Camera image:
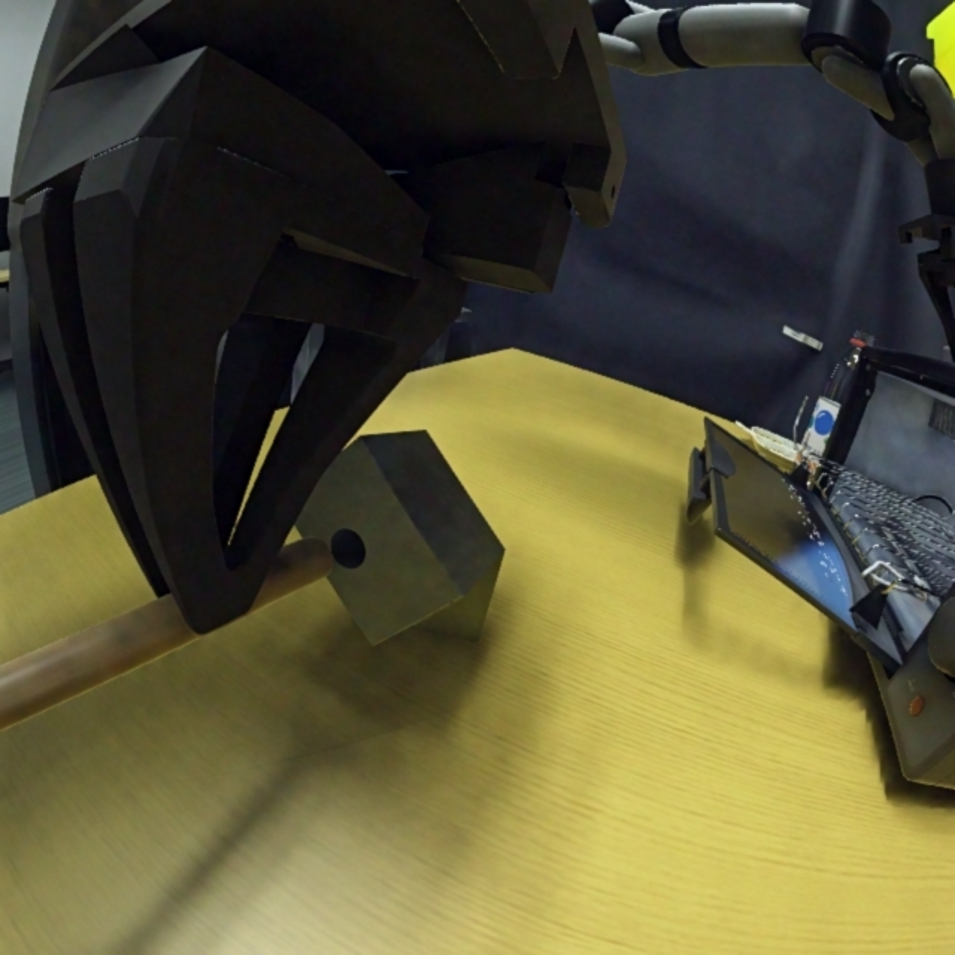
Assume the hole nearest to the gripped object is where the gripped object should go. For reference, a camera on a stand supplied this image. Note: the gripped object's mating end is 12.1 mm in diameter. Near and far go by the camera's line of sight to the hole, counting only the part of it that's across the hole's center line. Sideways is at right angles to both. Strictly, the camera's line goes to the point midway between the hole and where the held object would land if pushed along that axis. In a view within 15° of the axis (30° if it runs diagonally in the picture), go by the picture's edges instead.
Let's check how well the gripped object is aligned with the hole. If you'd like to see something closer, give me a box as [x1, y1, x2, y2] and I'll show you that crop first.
[240, 470, 400, 630]
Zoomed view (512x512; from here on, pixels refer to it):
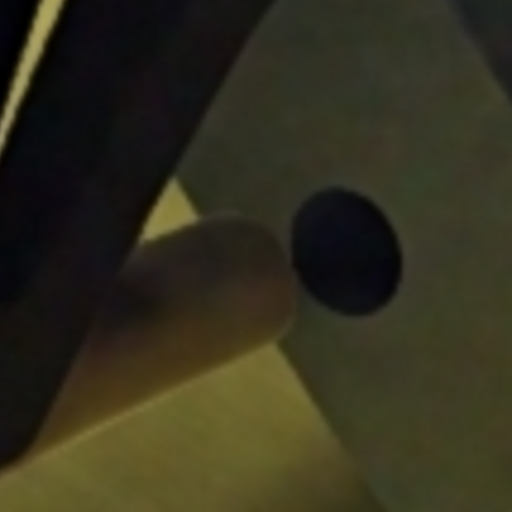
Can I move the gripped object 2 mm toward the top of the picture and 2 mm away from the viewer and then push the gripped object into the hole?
No. That move goes the wrong way. Shift the gripped object 2 mm toward the bottom of the picture and 2 mm away from the viewer. Then slide it straight in.
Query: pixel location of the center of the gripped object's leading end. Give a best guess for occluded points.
[251, 274]
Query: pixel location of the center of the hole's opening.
[344, 253]
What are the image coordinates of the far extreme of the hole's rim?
[297, 275]
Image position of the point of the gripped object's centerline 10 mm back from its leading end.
[179, 308]
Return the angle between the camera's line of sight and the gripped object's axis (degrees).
41 deg
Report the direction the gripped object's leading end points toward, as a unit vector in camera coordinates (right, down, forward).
[0.31, -0.13, 0.94]
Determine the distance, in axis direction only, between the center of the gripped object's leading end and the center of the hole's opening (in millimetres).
16 mm
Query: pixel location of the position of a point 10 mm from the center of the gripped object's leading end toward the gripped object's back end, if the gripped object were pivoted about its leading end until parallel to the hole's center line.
[181, 307]
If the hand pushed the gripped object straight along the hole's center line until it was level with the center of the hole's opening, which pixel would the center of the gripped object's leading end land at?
[348, 229]
